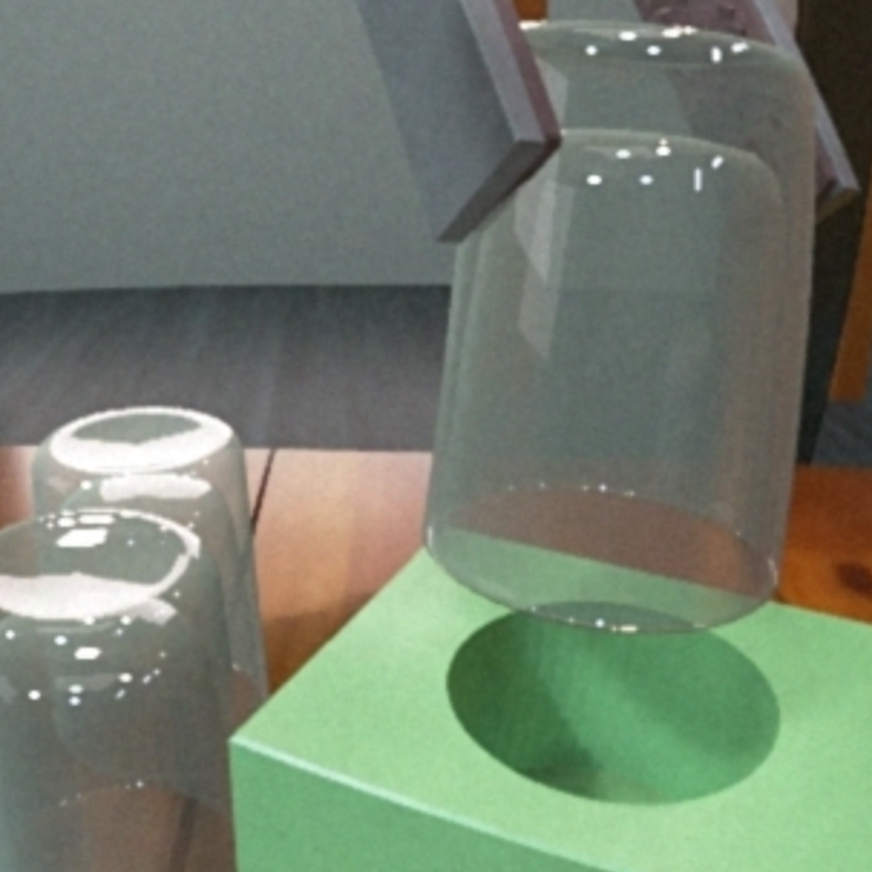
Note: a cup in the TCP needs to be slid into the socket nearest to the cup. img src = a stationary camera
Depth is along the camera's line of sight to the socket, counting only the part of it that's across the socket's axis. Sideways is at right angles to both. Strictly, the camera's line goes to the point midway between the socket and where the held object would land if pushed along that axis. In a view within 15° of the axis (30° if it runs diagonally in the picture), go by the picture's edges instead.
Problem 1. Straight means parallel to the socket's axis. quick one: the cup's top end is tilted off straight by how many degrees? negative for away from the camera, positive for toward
-4°
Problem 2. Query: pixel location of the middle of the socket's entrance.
(615, 688)
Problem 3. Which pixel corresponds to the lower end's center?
(601, 550)
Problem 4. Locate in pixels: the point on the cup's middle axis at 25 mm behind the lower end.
(625, 369)
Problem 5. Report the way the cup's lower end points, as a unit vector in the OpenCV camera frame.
[-0.02, 0.94, 0.34]
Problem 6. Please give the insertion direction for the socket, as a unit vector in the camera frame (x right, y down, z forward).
[0.02, 0.91, 0.41]
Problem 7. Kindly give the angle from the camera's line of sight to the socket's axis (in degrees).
55
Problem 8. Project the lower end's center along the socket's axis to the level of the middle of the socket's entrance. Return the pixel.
(578, 689)
